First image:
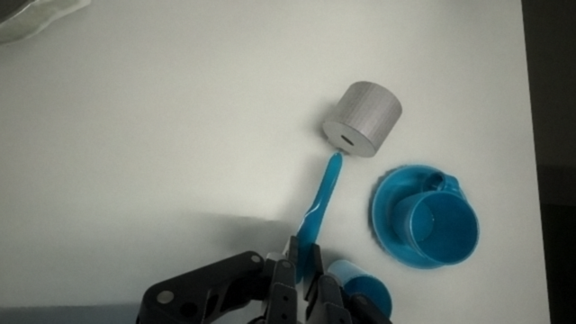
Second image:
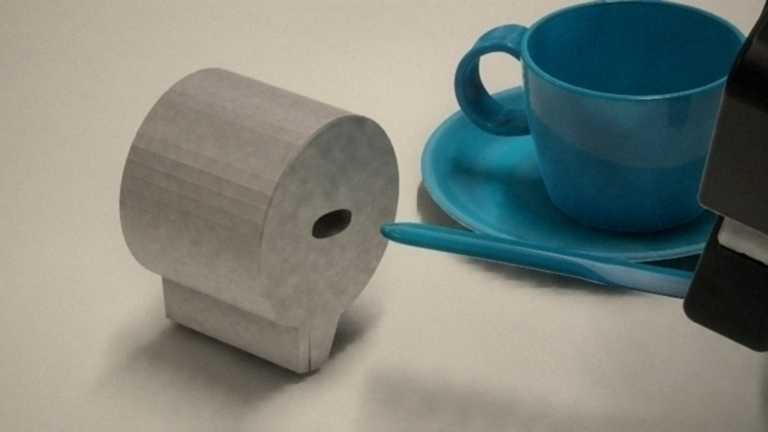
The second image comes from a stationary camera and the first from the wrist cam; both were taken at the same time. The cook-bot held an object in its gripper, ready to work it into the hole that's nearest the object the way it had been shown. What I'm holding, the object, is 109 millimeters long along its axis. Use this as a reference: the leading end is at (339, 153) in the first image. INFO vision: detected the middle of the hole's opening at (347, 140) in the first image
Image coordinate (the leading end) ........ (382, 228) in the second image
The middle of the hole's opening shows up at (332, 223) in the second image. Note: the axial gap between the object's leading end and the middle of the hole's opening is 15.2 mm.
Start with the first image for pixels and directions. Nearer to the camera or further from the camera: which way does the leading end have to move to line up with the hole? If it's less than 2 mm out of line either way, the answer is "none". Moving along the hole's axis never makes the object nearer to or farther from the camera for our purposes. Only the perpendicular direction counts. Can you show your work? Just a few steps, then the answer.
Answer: The first image: leading end at (339, 153), hole at (347, 140)
The second image: leading end at (382, 228), hole at (332, 223)
Let g be the gap along the axis, d the offset away from the first image's camera, and s the offset to the right in the first image
s ≈ 0.4 mm
In the first image it looks 12.7 mm out along the axis: 0.93 g + 0.37 d = 12.7
In the second image it looks -3.0 mm across the axis (down is positive): 0.71 d - 0.7 s = -3.0
Solving: g = 15.2 mm, d = -3.8 mm
Answer: further
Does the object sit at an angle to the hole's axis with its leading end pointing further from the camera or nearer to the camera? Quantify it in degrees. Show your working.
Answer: If it were straight, the object would be seen about 72° from end-on
It's seen about 73° from end-on
Its tail end leans 73 - 72 = 1° further from the camera, so its leading end points nearer to the camera
Answer: nearer, 1°
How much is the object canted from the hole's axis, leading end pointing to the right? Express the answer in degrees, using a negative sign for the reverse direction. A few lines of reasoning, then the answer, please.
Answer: Leading end at (339, 153)
50 mm back along its center line: (318, 209)
If it were straight, that would be at (305, 202)
The difference has a component of 14.3 px to the right
At about 1.26 px/mm, that's 14.3 / 1.26 = 11.3 mm
Its tail end leans asin(11.3 / 50) = 13° that way, so its leading end points to the left
Answer: -13
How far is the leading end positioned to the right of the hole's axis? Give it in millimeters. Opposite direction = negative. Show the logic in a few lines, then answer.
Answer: Leading end at (339, 153), hole at (347, 140)
Gap along the axis ≈ 15.2 mm
Pushed straight in, it lands at (348, 139)
Its miss has a component of 0.5 px to the right
Scale that way ≈ 1.17 px/mm
Offset = 0.5 / 1.17 = 0.4 mm
Answer: 0.4
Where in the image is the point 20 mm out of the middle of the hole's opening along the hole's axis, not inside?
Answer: (334, 158)
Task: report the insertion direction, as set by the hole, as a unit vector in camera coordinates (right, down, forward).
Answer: [0.58, -0.80, 0.14]
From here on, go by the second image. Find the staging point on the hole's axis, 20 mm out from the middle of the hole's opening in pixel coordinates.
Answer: (400, 249)
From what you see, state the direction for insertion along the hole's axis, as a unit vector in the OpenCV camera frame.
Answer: [-0.79, -0.29, 0.54]
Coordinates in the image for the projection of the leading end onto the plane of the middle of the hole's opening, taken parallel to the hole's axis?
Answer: (331, 209)
